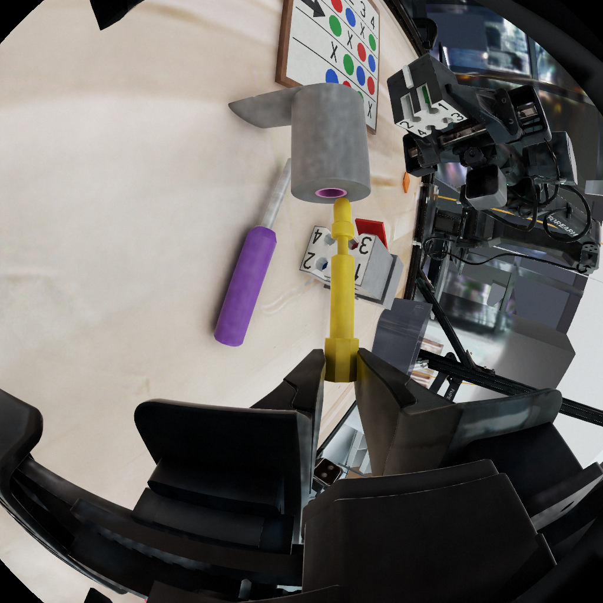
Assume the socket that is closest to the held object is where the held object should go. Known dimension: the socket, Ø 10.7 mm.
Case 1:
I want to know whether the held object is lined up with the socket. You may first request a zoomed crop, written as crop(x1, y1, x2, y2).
crop(280, 170, 390, 280)
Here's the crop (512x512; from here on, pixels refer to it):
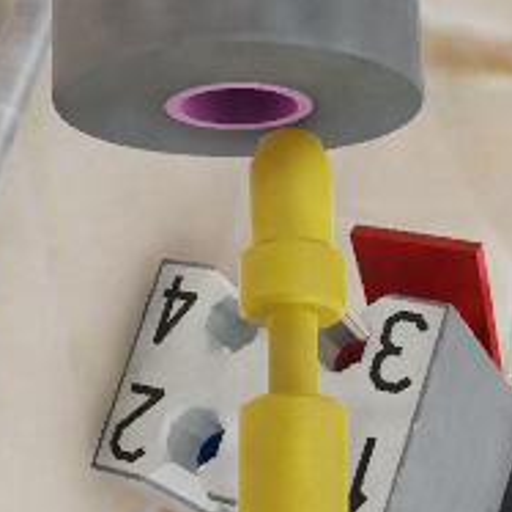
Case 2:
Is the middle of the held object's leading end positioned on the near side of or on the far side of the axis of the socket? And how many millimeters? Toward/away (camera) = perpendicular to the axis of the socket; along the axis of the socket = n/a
Far side, 3 mm
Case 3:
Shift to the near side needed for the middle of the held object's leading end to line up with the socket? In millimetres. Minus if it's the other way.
3
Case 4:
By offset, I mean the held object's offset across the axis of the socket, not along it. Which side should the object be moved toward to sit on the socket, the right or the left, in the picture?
left
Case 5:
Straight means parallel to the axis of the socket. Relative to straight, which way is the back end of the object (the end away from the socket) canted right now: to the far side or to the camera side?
Camera side
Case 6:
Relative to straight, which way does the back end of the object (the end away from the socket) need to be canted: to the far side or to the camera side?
Far side
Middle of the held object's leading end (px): (289, 139)
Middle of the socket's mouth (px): (239, 107)
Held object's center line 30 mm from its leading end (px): (293, 455)
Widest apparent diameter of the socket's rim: 119 px
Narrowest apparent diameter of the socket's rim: 37 px
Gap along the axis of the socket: 2 mm
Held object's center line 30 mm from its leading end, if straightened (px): (295, 462)
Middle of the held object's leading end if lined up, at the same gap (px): (239, 129)
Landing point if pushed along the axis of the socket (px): (289, 117)
